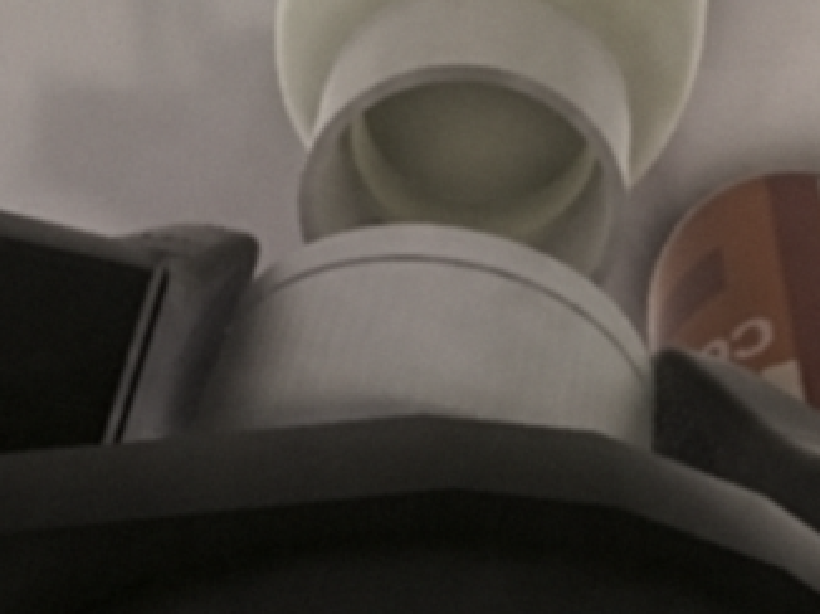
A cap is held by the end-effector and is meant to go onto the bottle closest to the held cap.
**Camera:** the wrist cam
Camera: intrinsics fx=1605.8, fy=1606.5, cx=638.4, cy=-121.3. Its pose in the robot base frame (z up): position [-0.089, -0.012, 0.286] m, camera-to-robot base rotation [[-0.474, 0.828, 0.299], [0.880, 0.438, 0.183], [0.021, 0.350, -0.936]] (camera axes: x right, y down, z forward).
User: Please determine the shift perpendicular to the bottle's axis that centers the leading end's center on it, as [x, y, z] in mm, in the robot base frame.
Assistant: [-4.2, -1.5, 0.0]
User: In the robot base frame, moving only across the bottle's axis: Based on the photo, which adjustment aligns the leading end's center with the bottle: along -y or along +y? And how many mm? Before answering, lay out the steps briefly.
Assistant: Move right ≈ 0.0 mm, along [-0.32, 0.95, 0.00]
Move farther from the camera ≈ -4.4 mm, along [0.95, 0.32, 0.00]
y: 0.0 × 0.95 + -4.4 × 0.32 = -1.4 mm
Answer: -y, 1.4 mm
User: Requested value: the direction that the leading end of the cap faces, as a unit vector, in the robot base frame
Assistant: [-0.20, -0.03, -0.98]
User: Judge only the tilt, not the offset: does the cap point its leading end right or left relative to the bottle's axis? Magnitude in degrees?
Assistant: right, 2 degrees
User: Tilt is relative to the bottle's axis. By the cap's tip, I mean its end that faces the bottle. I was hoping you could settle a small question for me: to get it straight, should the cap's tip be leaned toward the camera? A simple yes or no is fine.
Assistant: No
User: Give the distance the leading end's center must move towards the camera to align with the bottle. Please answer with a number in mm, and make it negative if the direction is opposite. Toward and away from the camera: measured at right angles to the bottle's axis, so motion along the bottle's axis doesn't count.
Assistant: 4.4
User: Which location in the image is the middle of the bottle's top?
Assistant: [463, 211]
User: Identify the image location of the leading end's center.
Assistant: [437, 386]
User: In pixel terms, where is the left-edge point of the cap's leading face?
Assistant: [220, 352]
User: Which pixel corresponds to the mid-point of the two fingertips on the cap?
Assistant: [424, 405]
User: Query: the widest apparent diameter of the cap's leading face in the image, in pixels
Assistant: 436 px
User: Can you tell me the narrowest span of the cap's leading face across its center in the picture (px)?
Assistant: 297 px
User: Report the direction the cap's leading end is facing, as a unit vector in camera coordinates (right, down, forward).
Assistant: [0.05, -0.52, 0.85]
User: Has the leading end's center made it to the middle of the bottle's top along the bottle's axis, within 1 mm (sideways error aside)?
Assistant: no
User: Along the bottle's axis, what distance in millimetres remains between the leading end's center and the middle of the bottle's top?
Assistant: 21.7 mm
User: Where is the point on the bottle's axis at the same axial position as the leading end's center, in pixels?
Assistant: [443, 345]
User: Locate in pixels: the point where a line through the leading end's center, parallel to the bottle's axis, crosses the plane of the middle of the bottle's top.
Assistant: [458, 248]
